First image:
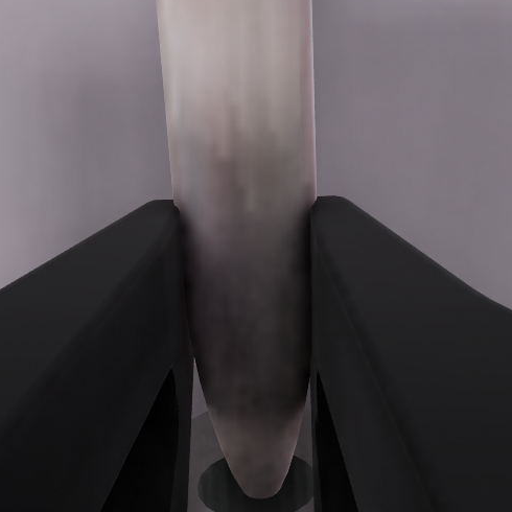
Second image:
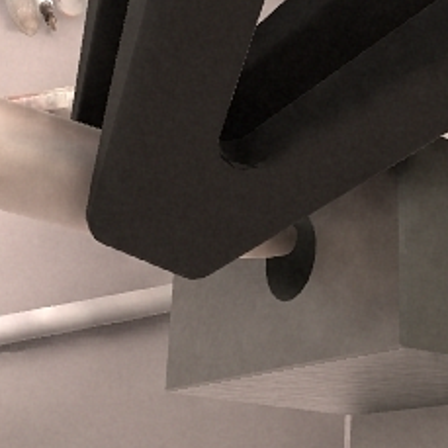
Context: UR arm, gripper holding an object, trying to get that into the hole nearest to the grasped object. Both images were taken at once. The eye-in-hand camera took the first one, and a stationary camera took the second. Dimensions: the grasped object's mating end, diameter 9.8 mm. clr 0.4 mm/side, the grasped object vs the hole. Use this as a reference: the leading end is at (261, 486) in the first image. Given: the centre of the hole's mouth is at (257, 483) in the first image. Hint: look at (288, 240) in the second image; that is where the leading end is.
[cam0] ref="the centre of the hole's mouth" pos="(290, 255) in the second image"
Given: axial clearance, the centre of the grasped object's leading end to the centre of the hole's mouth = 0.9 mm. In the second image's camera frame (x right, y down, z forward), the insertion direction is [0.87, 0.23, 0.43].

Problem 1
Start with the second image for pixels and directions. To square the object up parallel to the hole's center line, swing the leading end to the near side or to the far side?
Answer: Near side

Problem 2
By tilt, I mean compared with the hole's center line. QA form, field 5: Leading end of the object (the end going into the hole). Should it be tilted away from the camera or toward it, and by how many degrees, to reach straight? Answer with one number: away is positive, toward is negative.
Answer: -2°

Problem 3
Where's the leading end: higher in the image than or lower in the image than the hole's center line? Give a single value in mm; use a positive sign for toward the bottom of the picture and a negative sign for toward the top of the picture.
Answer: -2

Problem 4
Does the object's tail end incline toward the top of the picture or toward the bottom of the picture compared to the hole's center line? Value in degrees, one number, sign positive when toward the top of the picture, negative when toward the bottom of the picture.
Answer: +4

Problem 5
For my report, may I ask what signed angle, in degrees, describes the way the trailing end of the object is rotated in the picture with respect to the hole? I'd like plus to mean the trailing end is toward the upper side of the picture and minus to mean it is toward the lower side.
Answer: +4°

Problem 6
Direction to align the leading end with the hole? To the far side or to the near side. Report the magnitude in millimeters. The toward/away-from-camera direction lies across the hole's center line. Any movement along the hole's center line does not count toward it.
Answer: 0 mm
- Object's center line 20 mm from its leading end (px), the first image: (249, 284)
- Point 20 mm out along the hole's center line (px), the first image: (245, 277)
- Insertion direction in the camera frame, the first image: [0.05, 0.94, 0.34]
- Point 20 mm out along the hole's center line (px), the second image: (136, 224)
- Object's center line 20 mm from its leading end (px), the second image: (138, 195)
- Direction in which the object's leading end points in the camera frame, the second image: [0.84, 0.30, 0.45]
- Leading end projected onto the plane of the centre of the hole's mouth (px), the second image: (294, 241)
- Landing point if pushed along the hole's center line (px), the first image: (261, 494)

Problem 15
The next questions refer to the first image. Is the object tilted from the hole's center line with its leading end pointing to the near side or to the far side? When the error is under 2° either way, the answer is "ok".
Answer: Far side

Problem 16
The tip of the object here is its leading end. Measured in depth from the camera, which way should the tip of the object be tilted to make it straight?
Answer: Toward the camera

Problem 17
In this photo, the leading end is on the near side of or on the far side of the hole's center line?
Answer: Near side

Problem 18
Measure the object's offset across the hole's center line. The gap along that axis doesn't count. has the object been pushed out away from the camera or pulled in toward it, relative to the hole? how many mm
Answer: pulled in toward the camera, 2 mm
